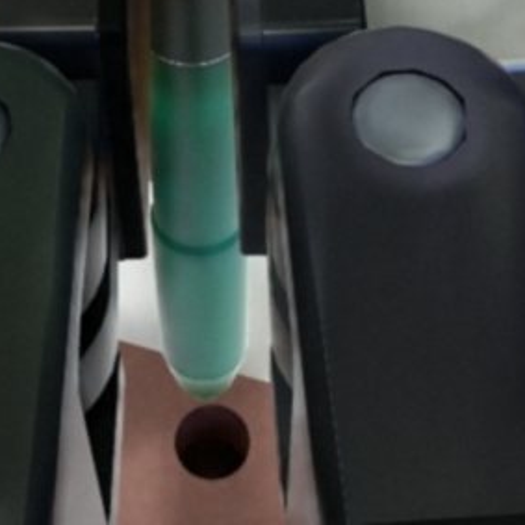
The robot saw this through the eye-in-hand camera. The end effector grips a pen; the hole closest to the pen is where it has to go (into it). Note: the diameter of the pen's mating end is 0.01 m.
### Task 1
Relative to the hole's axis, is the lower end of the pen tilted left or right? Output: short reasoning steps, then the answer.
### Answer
Lower end at (206, 390)
50 mm back along its center line: (197, 169)
If it were straight, that would be at (214, 223)
The difference has a component of 19.9 px left
At about 10.57 px/mm, that's 19.9 / 10.57 = 1.9 mm
Its tail end leans asin(1.9 / 50) = 2° that way, so its lower end points right
Answer: Right
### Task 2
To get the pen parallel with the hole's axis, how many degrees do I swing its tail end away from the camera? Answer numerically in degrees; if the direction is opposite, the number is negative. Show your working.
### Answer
Lower end at (206, 390)
50 mm back along its center line: (197, 169)
If it were straight, that would be at (214, 223)
The difference has a component of 54.4 px away from the camera
At about 9.69 px/mm, that's 54.4 / 9.69 = 5.6 mm
Its tail end leans asin(5.6 / 50) = 6° that way, so its lower end points towards the camera
Answer: -6
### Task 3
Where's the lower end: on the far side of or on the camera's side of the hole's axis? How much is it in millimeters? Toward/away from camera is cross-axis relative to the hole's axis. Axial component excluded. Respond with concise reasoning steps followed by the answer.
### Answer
Lower end at (206, 390), hole at (212, 441)
Gap along the axis ≈ 34.8 mm
Pushed straight in, it lands at (202, 469)
Its miss has a component of 27.7 px towards the camera
Scale that way ≈ 7.17 px/mm
Offset = 27.7 / 7.17 = 3.9 mm
Answer: Camera's side, 3.9 mm
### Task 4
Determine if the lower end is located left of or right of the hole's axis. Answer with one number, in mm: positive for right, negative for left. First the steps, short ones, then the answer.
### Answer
Lower end at (206, 390), hole at (212, 441)
Gap along the axis ≈ 34.8 mm
Pushed straight in, it lands at (202, 469)
Its miss has a component of 8.4 px left
Scale that way ≈ 7.13 px/mm
Offset = 8.4 / 7.13 = 1.2 mm
Answer: -1.2
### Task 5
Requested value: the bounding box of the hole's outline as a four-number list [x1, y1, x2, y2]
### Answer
[174, 404, 249, 479]
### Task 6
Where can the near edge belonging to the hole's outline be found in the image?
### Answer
(210, 480)
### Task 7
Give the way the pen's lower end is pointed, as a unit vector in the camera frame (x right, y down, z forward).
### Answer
[-0.02, 0.62, 0.78]
